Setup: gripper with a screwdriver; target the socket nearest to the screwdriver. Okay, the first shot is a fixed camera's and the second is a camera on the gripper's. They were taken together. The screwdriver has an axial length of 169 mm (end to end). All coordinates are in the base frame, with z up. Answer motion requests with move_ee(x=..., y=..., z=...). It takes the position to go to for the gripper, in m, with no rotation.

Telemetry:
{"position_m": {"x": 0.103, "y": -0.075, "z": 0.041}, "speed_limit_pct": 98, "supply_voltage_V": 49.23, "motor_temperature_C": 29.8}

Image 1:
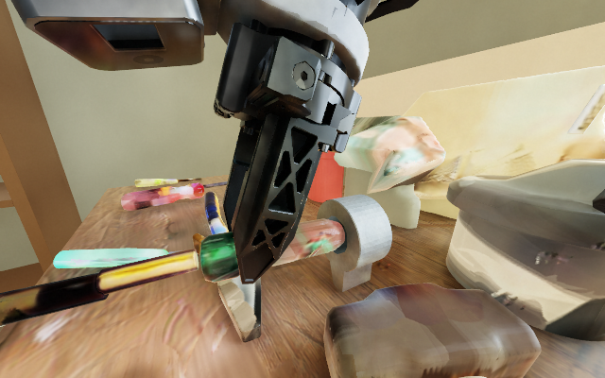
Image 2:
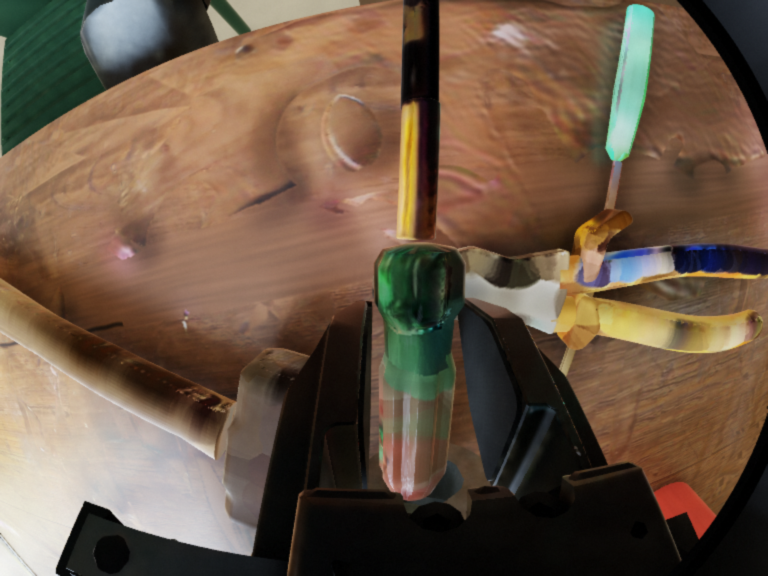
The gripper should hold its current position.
move_ee(x=0.103, y=-0.075, z=0.041)

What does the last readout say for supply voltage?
49.23 V
